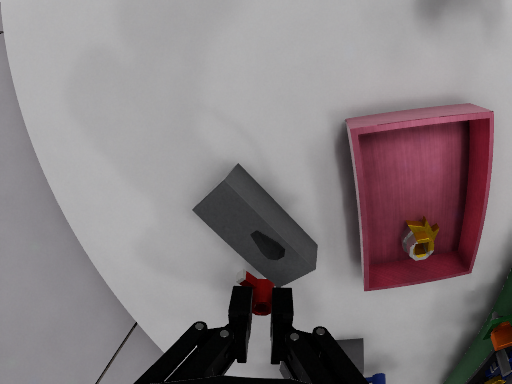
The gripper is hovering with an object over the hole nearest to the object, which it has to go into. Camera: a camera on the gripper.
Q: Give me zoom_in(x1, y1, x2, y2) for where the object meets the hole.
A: zoom_in(190, 200, 320, 330)
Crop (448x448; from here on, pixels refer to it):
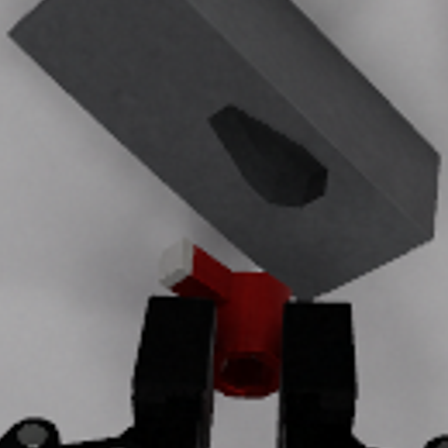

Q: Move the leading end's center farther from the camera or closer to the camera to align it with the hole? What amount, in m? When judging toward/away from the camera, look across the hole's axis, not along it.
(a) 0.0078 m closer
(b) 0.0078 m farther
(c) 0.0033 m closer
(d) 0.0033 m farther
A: c

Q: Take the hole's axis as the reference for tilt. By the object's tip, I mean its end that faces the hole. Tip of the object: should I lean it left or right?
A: Right.

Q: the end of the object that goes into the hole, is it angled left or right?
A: left

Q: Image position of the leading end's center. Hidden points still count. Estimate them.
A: x=226, y=281

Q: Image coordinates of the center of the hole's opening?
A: x=266, y=157

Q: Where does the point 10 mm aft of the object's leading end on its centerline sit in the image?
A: x=222, y=334

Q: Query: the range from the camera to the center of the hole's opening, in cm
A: 14.7 cm

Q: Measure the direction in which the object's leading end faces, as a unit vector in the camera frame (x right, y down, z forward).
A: [0.06, -0.47, 0.88]

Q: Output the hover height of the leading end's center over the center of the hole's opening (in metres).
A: 0.0255

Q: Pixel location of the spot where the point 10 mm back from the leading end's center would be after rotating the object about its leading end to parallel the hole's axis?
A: x=209, y=332

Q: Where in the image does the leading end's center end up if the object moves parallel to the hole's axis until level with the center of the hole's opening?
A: x=263, y=172
